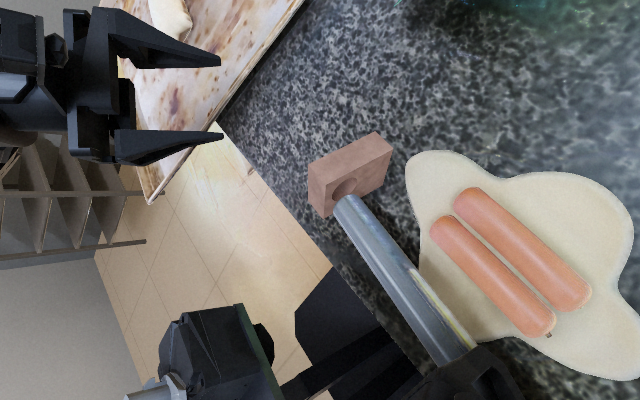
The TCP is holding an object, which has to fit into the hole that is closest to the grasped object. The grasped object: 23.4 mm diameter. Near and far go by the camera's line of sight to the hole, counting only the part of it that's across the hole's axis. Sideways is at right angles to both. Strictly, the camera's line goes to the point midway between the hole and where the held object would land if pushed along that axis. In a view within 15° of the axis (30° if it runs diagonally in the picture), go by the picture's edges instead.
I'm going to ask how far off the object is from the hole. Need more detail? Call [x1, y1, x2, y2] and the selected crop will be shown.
[280, 140, 430, 290]
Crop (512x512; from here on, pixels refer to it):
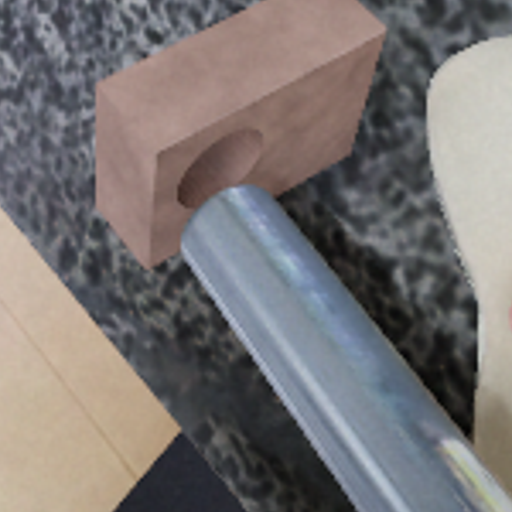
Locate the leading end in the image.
(226, 225)
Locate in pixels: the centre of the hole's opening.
(220, 168)
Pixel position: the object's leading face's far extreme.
(247, 249)
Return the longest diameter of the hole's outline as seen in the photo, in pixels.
108 px
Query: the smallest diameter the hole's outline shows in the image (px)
47 px
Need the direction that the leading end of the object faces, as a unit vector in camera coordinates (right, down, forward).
[-0.43, -0.63, 0.65]
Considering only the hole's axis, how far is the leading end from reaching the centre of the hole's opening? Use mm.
17.8 mm
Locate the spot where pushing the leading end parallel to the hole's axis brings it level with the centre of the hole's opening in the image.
(179, 170)
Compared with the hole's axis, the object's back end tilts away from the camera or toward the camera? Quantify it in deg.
toward, 14°
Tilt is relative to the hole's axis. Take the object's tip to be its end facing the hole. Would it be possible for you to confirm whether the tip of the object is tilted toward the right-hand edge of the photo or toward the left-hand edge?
It is tilted toward the right-hand edge.
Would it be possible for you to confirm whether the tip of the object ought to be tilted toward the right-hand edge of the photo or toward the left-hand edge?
It ought to be tilted toward the left-hand edge.
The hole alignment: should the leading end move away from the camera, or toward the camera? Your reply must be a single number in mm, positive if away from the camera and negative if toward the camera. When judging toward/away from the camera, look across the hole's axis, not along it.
+13.4
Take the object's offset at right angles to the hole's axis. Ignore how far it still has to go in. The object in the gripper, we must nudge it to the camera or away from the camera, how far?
Away from the camera, 13.4 mm.
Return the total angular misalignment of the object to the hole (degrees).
14°
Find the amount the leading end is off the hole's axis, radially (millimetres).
15.3 mm
